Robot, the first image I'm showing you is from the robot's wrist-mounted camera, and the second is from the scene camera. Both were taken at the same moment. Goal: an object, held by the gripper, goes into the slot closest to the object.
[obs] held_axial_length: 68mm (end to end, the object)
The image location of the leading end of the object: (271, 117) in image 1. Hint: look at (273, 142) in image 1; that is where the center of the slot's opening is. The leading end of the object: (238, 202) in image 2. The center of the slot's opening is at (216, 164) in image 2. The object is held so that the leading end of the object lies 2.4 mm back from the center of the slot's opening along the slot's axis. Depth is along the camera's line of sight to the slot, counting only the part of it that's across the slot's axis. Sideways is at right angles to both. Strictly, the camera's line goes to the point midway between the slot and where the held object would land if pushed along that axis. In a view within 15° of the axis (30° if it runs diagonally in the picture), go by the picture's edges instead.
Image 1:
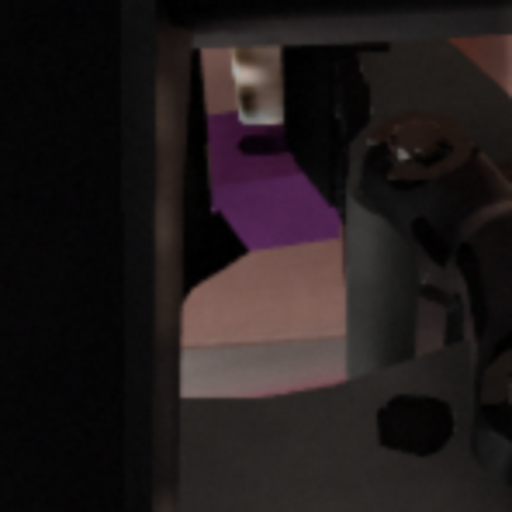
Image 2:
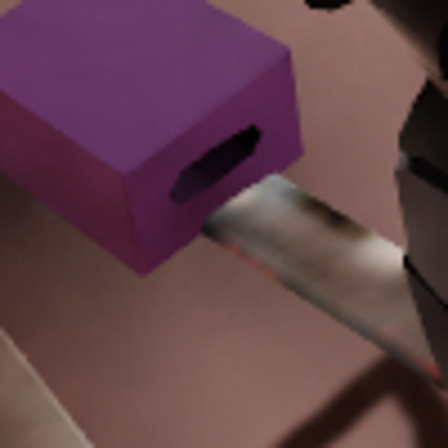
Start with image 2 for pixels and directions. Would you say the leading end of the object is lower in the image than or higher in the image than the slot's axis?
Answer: lower
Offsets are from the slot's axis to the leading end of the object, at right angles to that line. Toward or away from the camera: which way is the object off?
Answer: Away from the camera
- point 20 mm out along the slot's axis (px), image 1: (270, 69)
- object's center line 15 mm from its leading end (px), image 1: (268, 61)
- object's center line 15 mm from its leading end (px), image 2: (375, 292)
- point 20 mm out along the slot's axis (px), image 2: (400, 283)
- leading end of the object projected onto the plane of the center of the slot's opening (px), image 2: (218, 189)
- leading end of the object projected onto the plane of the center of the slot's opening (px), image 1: (271, 125)
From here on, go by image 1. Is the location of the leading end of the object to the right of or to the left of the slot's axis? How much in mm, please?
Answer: 0 mm
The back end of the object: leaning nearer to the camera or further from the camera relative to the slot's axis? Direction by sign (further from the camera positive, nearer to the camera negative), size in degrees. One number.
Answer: 0
